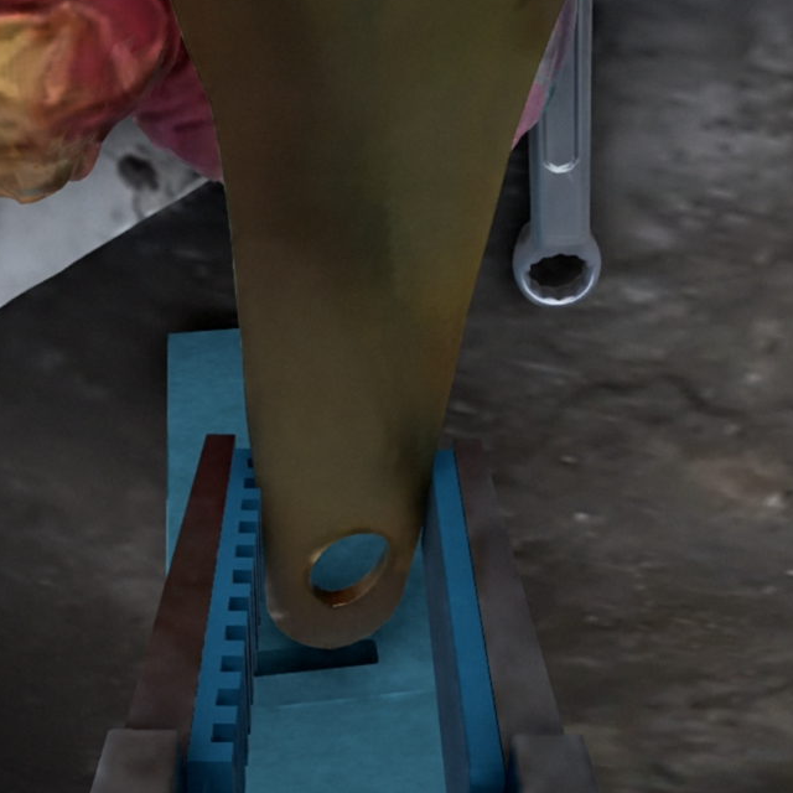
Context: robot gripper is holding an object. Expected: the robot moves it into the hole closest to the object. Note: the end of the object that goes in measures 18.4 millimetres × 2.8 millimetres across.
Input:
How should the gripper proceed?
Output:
Move the object 3.2 mm to the left and 2.5 mm away from the viewer. Then push it straight in.

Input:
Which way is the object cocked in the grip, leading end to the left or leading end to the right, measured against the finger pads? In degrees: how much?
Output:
1 deg left

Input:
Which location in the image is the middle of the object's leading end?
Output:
(331,641)

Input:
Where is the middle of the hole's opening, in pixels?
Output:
(310,658)

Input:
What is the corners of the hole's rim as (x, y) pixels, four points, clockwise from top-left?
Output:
(241,652), (374,638), (379,663), (243,678)

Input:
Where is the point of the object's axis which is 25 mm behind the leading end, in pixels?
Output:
(336,525)

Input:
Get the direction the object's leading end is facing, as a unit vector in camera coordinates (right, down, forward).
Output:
[-0.04, 0.74, 0.67]

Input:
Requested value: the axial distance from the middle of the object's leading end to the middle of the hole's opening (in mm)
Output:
7.7

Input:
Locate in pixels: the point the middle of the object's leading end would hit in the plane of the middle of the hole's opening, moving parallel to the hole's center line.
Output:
(332,672)

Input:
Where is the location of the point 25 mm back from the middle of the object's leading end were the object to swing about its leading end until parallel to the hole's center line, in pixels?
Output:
(330,524)
